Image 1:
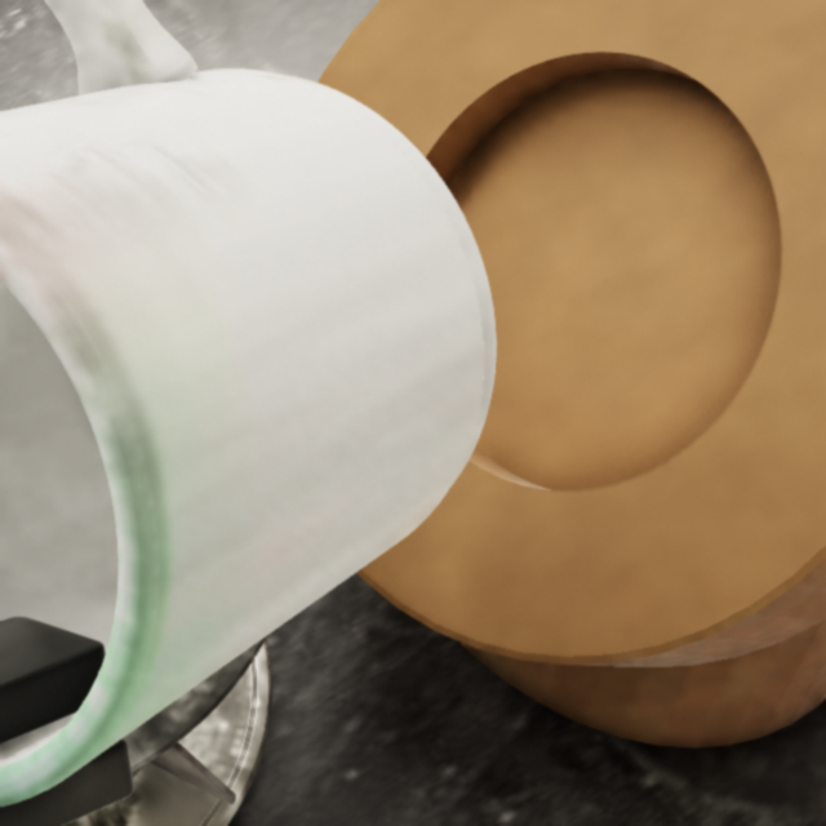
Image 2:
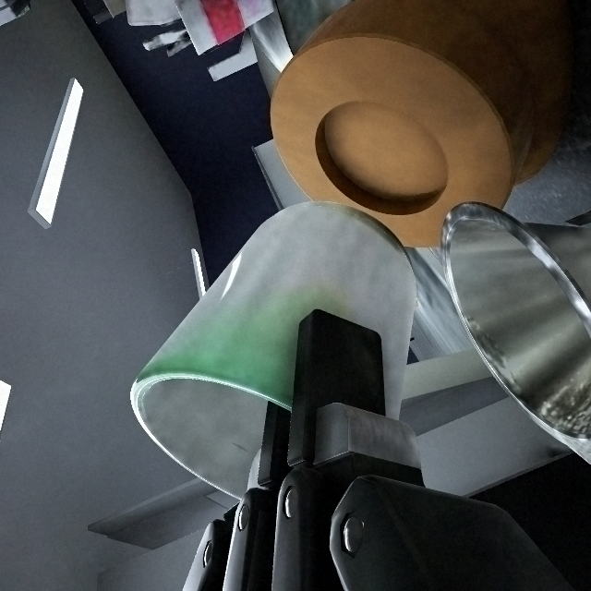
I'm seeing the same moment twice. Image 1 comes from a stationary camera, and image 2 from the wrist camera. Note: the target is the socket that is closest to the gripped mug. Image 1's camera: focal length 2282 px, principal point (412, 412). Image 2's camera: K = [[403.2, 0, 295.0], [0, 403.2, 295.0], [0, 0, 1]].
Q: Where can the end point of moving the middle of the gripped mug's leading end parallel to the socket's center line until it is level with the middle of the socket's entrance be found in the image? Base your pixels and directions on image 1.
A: (545, 381)
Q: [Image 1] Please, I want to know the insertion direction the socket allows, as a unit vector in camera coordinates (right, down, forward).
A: [0.52, 0.11, 0.85]
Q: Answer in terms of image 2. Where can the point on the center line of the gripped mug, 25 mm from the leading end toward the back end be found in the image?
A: (314, 309)
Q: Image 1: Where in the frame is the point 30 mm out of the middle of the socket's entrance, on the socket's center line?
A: (493, 240)
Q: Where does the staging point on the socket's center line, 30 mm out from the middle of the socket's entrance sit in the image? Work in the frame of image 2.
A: (353, 202)
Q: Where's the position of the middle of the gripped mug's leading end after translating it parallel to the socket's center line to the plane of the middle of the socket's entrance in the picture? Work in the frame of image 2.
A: (403, 150)
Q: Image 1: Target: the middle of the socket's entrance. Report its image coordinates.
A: (574, 269)
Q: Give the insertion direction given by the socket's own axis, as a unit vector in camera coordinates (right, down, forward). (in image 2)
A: [0.49, -0.79, 0.36]
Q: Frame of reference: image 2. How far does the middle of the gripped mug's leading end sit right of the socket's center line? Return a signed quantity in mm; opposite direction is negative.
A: 8.2
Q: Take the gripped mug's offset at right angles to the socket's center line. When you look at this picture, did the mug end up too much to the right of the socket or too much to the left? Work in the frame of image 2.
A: right
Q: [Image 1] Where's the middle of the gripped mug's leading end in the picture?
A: (286, 313)
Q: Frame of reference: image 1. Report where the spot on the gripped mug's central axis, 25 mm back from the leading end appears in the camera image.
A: (190, 357)
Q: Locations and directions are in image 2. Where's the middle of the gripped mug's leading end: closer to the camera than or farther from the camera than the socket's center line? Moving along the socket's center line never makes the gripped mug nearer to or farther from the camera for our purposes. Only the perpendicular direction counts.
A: Closer
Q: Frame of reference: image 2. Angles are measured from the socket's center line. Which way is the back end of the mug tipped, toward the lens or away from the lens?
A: Toward the lens
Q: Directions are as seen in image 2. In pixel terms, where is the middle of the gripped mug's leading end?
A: (331, 272)
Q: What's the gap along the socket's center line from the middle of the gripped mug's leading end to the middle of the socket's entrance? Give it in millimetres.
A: 82.5 mm
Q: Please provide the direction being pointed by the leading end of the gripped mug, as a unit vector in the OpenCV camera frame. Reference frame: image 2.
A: [0.34, -0.64, 0.69]
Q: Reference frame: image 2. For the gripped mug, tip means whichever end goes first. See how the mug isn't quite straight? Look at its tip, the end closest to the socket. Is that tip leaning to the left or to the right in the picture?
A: Left
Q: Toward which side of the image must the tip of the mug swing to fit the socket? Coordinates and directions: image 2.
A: Right
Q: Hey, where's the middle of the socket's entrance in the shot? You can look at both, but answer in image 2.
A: (377, 164)
